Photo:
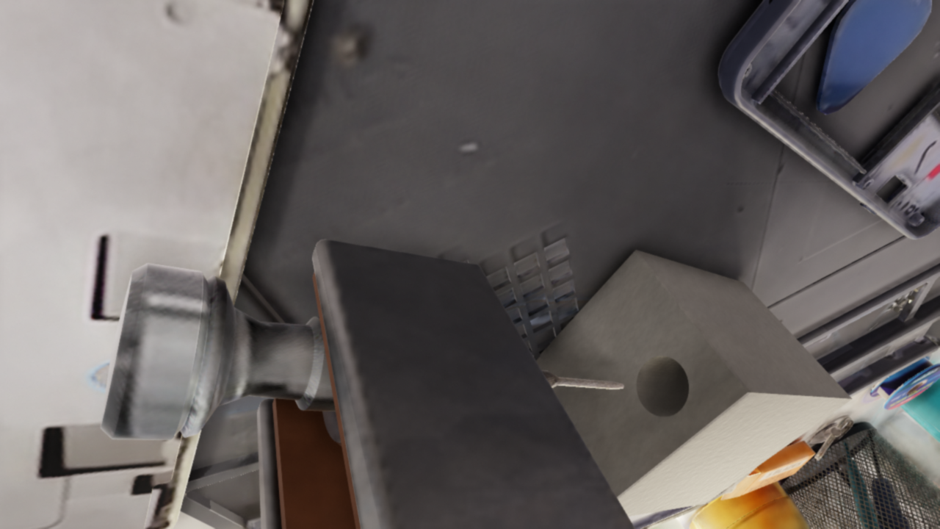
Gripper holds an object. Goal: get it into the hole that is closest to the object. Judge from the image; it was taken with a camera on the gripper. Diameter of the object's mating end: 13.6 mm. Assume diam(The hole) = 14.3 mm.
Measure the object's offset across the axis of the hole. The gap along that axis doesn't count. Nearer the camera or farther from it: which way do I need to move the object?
Farther from it.
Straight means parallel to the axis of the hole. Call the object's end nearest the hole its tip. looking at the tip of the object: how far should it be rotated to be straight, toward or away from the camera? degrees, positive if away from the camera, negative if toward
+6.6°
